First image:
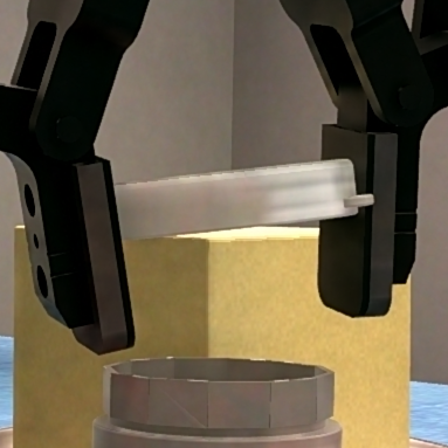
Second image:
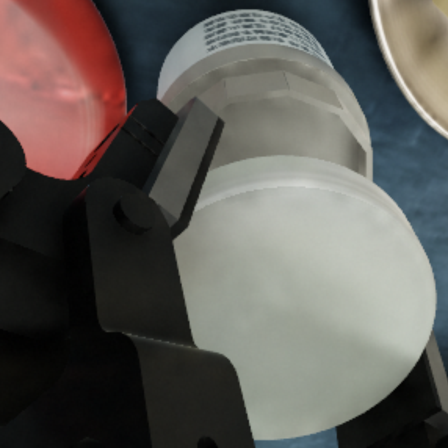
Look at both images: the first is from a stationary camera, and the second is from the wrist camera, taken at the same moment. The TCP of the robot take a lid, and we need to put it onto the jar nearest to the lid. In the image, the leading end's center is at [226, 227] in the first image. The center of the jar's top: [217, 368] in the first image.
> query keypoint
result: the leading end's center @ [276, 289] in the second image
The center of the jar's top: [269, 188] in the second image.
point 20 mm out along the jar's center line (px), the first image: [219, 269]
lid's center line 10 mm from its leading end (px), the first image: [221, 177]
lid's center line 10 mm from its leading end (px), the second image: [282, 325]
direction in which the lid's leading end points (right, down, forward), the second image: [-0.14, -0.47, 0.87]
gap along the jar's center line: 28.4 mm
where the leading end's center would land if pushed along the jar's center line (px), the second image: [258, 199]
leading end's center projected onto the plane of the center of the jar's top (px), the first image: [223, 370]
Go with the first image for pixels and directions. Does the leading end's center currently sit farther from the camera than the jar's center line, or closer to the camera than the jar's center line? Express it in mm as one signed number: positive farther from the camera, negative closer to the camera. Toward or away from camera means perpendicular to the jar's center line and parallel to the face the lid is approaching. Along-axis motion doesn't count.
-3.2
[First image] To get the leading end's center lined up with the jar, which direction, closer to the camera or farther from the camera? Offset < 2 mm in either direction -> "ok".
farther
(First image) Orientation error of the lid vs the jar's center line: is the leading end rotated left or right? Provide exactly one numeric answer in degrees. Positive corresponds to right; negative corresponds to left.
7
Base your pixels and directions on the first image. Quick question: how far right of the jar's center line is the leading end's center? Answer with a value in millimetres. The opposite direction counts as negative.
1.2
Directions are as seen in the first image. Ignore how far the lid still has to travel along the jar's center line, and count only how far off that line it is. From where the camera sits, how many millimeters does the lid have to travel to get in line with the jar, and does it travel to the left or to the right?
1.2 mm, to the left
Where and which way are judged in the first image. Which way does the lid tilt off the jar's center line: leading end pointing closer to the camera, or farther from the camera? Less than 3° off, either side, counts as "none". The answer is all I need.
none
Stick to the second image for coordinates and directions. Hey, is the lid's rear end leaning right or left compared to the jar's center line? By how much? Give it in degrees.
1° left
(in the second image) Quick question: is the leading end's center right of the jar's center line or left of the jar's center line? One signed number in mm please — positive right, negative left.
-2.8
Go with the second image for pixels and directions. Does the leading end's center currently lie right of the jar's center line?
no
